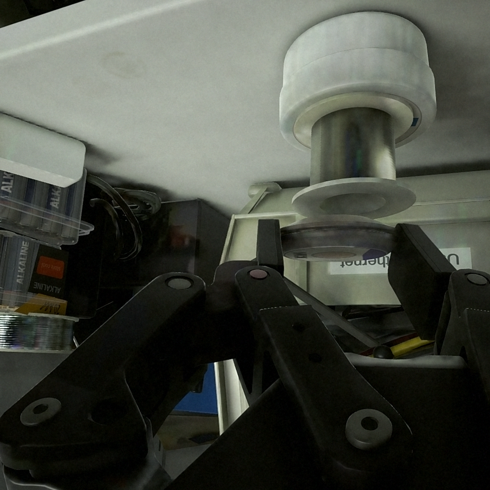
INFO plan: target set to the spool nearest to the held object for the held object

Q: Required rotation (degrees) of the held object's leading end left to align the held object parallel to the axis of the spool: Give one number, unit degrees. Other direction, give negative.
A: -1
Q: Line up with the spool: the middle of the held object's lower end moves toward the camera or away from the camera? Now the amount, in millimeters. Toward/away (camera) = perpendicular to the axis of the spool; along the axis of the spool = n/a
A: Away, 3.3 mm
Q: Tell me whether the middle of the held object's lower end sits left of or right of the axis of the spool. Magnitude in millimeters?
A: Left, 6.3 mm
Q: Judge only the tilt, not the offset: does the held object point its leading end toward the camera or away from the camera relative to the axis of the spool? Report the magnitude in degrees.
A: Toward, 4°
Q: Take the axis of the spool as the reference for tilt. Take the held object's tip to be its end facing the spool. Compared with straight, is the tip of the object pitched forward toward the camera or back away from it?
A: The tip is pitched forward toward the camera.
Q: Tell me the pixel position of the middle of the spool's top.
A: (352, 204)
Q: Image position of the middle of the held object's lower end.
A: (334, 223)
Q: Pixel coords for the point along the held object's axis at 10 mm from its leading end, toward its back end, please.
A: (334, 251)
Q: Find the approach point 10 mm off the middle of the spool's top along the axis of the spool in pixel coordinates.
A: (352, 231)
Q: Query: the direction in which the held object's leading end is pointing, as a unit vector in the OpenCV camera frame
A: [0.02, -0.99, 0.17]
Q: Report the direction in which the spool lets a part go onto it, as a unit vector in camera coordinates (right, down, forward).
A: [0.04, -0.97, 0.24]
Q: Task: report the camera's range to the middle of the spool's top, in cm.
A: 17.8 cm
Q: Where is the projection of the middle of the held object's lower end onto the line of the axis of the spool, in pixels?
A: (352, 225)
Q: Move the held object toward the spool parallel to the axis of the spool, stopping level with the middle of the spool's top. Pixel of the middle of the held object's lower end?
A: (334, 202)
